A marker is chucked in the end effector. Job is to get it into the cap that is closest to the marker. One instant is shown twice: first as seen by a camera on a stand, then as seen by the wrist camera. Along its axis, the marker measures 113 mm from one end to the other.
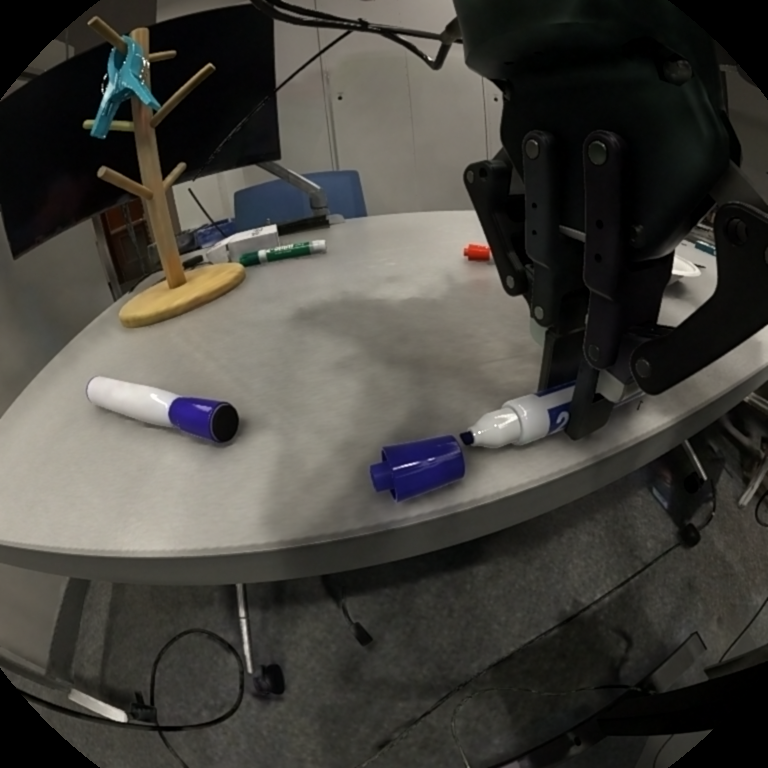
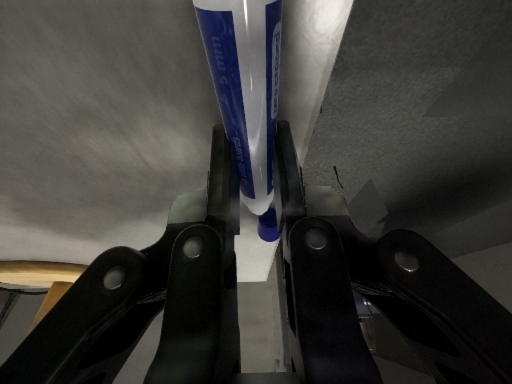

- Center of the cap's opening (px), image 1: (455, 456)
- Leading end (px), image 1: (459, 439)
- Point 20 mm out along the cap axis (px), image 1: (506, 440)
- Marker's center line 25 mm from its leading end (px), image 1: (518, 420)
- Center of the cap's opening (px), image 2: (269, 217)
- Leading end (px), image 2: (259, 215)
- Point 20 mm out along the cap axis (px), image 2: (270, 202)
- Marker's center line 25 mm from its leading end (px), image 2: (258, 194)
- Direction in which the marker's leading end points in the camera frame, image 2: [0.06, 0.54, 0.84]
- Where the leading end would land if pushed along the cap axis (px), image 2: (260, 218)
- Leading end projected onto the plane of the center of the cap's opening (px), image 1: (447, 442)
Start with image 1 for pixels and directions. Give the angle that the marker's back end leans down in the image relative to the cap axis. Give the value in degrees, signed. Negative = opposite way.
-1
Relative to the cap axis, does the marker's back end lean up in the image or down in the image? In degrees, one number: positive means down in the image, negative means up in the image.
-1
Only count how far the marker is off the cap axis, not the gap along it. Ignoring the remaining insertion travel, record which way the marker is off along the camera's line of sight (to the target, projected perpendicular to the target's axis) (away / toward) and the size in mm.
Away, 4.0 mm
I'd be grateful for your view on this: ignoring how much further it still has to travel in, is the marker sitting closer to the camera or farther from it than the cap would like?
farther
